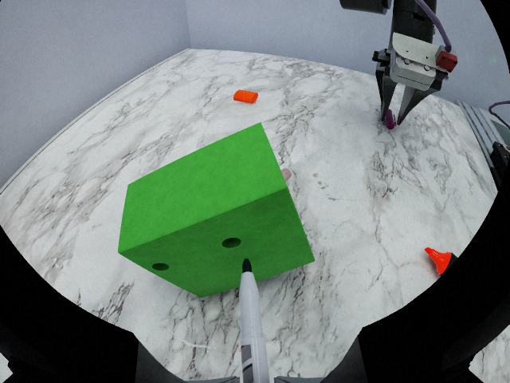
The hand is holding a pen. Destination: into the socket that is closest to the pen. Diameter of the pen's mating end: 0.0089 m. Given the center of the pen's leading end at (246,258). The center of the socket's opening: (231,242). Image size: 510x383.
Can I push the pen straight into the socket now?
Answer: No. Swing the pen's tail end 7 deg right and 4 deg to the far side, pivoting on its leading end. Move the pen 5.7 mm left and 1.7 mm to the near side. Then guide it straight in.

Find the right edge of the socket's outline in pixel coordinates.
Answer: (241,241)

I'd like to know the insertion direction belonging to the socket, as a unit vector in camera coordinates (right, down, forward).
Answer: [-0.20, -0.73, 0.65]

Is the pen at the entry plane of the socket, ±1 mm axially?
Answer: No

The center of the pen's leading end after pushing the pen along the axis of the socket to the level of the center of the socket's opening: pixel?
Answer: (242,242)

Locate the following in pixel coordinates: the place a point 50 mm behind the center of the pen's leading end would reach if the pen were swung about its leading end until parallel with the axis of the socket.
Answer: (269,360)

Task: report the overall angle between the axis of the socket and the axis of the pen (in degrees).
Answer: 8 deg
